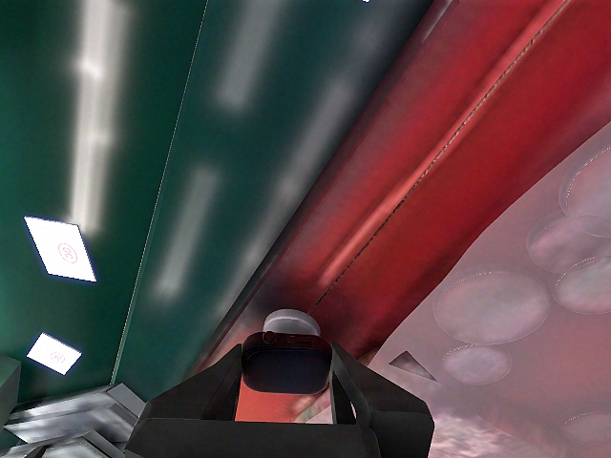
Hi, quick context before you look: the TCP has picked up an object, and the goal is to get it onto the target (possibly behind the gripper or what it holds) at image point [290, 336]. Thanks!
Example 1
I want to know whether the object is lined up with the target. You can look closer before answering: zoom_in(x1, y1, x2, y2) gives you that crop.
zoom_in(240, 280, 370, 410)
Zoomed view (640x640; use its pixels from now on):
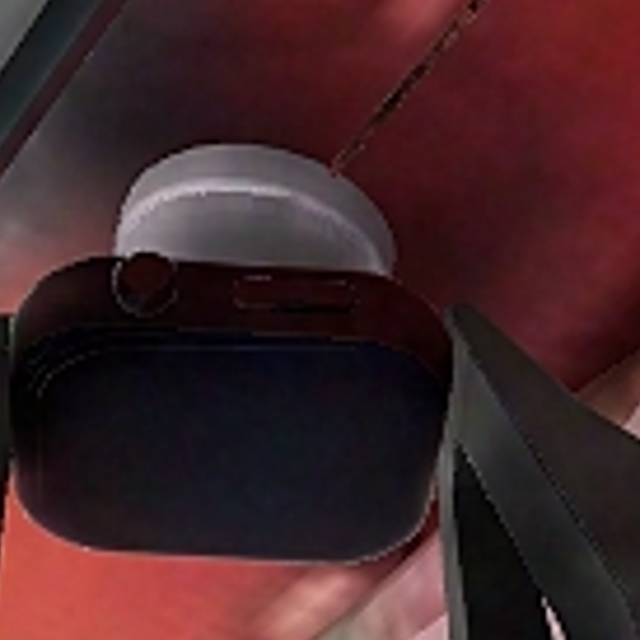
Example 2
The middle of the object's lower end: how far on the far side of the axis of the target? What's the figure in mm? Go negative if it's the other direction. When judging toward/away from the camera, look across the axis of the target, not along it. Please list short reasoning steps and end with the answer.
Leading end at [230, 363], target at [249, 278]
Gap along the axis ≈ 9.4 mm
Pushed straight on, it lands at [247, 288]
Its miss has a component of 10.0 px away from the camera
Scale that way ≈ 5.83 px/mm
Offset = 10.0 / 5.83 = 1.7 mm
So: 1.7
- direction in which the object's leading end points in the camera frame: [0.02, -0.60, 0.80]
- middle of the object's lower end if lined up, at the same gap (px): [233, 353]
